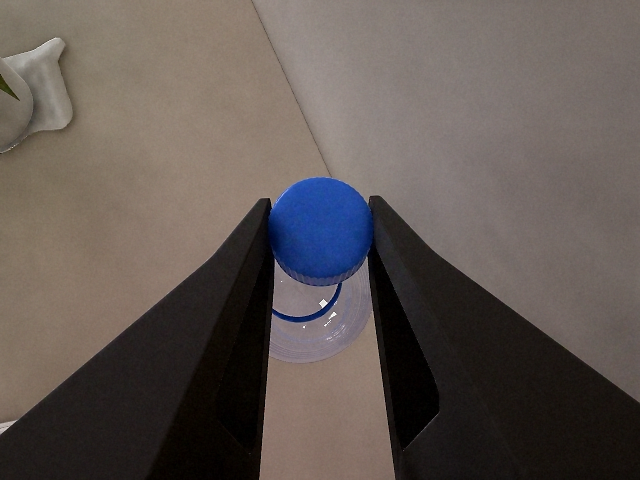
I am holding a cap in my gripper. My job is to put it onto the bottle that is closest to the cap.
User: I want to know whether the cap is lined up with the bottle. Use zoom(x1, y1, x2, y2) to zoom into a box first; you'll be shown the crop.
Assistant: zoom(160, 140, 370, 350)
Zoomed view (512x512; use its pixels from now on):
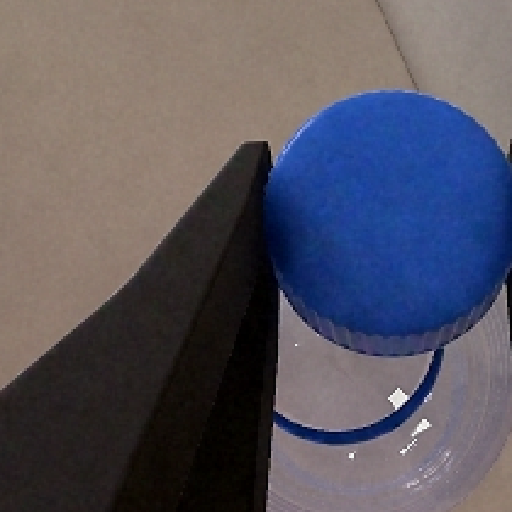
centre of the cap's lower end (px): [391, 238]
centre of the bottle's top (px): [336, 327]
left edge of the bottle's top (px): [234, 327]
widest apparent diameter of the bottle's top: 203 px
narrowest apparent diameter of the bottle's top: 198 px
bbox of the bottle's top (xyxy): [235, 230, 437, 430]
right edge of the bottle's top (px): [437, 328]
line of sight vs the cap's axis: 16°
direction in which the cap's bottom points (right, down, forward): [-0.01, 0.27, 0.96]
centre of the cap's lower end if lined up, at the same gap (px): [334, 322]

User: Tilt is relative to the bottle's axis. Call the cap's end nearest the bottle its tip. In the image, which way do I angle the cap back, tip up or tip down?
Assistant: Tip up

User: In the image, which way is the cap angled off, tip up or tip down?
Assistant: Tip down

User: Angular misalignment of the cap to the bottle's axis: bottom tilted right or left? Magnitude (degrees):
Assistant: right, 1°

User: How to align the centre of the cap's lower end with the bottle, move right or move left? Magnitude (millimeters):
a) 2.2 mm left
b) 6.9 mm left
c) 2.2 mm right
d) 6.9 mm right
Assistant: b

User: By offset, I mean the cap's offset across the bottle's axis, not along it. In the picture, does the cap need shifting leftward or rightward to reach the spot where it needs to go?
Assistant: It needs shifting leftward.

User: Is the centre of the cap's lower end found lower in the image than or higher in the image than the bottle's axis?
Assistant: higher

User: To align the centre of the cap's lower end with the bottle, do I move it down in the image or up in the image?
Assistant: down
